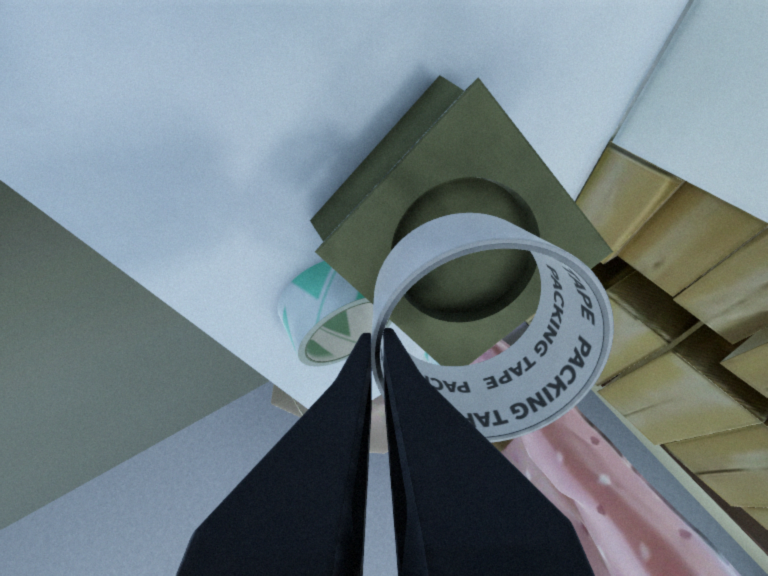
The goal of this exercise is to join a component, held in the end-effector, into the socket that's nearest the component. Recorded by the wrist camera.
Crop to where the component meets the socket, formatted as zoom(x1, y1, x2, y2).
zoom(290, 110, 580, 400)
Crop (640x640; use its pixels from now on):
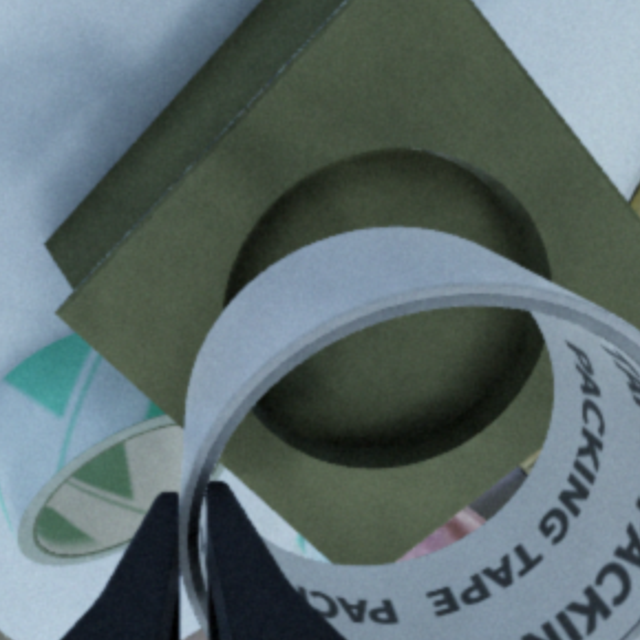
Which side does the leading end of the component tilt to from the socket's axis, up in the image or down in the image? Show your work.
Leading end at (375, 419)
30 mm back along its center line: (413, 489)
If it were straight, that would be at (413, 484)
The difference has a component of 5.4 px down in the image
At about 5.03 px/mm, that's 5.4 / 5.03 = 1.1 mm
Its tail end leans asin(1.1 / 30) = 2° that way, so its leading end points up in the image
So: Up
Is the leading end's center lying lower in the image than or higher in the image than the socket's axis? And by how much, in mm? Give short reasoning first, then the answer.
Leading end at (375, 419), socket at (386, 321)
Gap along the axis ≈ 33.6 mm
Pushed straight in, it lands at (346, 370)
Its miss has a component of 49.2 px down in the image
Scale that way ≈ 3.71 px/mm
Offset = 49.2 / 3.71 = 13.3 mm
So: 13.3 mm lower
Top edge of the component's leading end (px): (395, 226)
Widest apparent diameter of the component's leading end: 390 px
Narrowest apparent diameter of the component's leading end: 341 px
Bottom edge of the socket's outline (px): (372, 468)
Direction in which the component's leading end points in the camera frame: [0.00, -0.38, 0.92]
